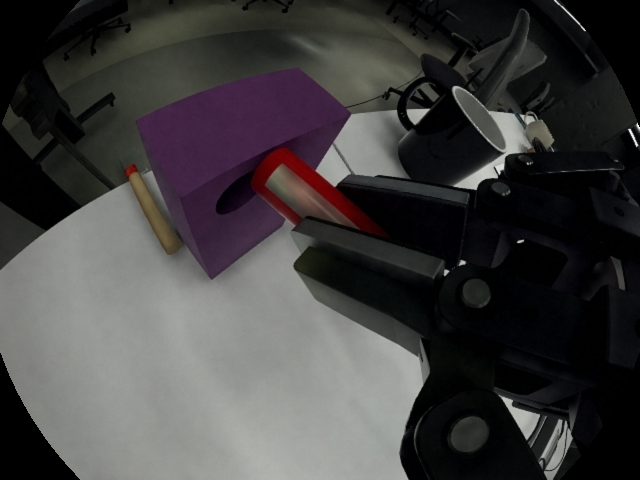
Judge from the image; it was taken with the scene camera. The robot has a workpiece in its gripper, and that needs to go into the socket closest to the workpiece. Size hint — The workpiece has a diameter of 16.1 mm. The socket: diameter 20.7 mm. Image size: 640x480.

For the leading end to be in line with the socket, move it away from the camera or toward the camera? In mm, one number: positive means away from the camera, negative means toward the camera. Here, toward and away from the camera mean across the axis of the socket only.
3
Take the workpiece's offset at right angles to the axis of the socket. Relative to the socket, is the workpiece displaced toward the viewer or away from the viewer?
Toward the viewer
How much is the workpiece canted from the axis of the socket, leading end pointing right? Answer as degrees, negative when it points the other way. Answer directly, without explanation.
-7.6
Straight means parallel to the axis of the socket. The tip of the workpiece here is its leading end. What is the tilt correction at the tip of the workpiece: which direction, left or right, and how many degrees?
Right, 7.6°
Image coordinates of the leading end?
(270, 169)
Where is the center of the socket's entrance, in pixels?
(242, 192)
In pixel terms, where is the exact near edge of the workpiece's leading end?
(263, 158)
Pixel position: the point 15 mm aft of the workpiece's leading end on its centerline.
(306, 199)
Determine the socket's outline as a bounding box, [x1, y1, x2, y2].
[215, 168, 267, 214]
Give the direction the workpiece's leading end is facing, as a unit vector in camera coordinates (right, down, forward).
[-0.75, -0.66, 0.06]
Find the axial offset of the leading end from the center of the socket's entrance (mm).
1
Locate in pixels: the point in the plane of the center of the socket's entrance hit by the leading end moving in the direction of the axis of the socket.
(267, 166)
